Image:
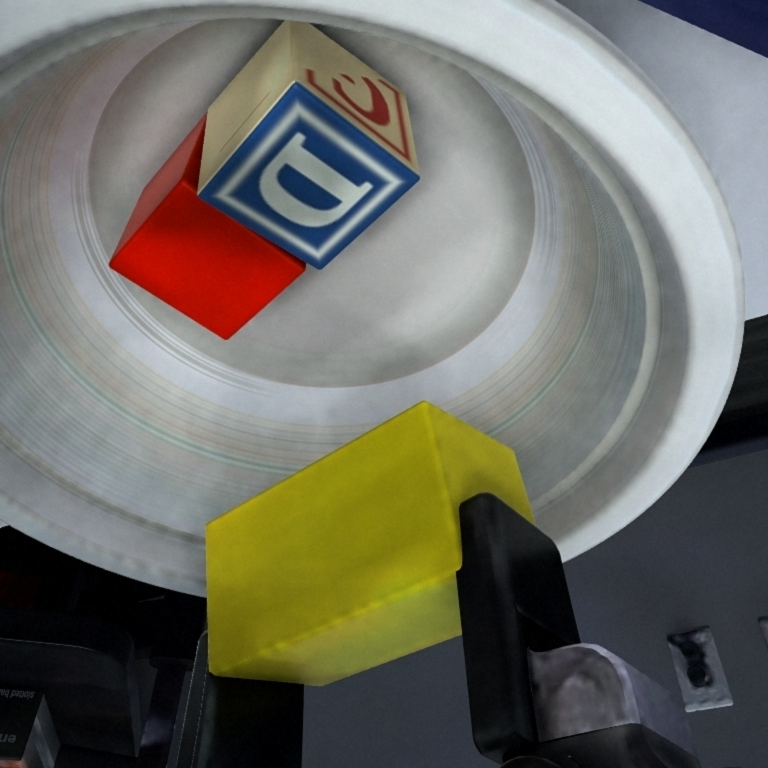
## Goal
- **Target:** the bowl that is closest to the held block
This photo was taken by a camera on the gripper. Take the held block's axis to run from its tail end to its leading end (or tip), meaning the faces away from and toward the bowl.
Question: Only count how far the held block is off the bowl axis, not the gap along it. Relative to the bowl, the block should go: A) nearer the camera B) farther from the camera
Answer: A
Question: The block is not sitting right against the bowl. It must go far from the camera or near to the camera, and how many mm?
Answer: Near to the camera, by 13.1 mm.
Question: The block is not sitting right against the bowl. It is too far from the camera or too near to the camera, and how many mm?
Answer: Too far from the camera, by 13.1 mm.
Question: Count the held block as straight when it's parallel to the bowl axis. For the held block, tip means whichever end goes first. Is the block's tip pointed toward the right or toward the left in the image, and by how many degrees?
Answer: Toward the left, 11°
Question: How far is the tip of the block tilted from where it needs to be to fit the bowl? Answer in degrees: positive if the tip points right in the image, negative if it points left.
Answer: -11°
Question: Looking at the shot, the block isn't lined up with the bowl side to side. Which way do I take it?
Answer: Left
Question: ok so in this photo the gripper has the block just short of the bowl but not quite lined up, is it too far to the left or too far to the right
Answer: too far to the right
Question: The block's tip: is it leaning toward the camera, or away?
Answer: toward
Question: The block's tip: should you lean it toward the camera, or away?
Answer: away
